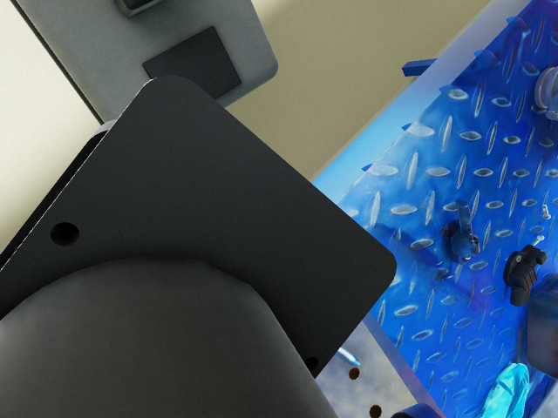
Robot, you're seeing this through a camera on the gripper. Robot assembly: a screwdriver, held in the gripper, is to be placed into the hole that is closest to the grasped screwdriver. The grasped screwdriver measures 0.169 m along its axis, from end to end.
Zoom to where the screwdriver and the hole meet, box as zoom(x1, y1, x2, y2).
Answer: zoom(310, 318, 410, 418)
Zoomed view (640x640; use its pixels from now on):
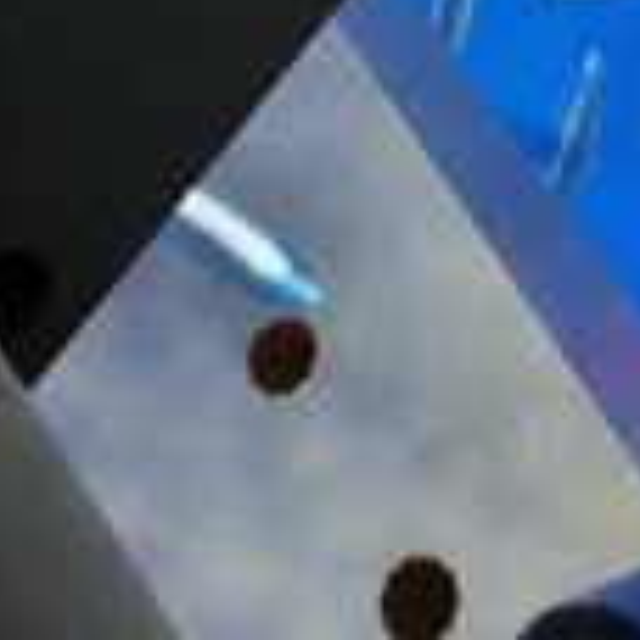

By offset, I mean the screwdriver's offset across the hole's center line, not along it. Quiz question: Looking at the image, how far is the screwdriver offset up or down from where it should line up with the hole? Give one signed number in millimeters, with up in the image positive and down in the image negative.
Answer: +5.8 mm

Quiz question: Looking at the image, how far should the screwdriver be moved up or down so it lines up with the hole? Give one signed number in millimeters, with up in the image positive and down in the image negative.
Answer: -5.8 mm

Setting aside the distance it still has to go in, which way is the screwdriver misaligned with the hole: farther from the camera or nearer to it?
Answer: Nearer

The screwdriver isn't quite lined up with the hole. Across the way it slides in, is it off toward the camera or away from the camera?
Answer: toward

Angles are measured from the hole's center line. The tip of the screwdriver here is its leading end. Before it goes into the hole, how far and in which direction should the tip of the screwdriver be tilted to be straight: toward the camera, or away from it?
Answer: 10° away from the camera

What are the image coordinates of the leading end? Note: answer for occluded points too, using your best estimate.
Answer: (313, 297)

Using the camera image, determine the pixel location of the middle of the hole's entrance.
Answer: (282, 356)

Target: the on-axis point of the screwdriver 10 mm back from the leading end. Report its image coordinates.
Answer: (238, 251)

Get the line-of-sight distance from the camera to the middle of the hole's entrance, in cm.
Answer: 24.2 cm

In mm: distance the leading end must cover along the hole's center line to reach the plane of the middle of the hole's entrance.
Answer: 4.9 mm

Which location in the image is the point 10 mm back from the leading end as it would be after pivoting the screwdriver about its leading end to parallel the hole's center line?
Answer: (251, 260)

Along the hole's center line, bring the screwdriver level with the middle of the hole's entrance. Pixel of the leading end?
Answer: (342, 315)
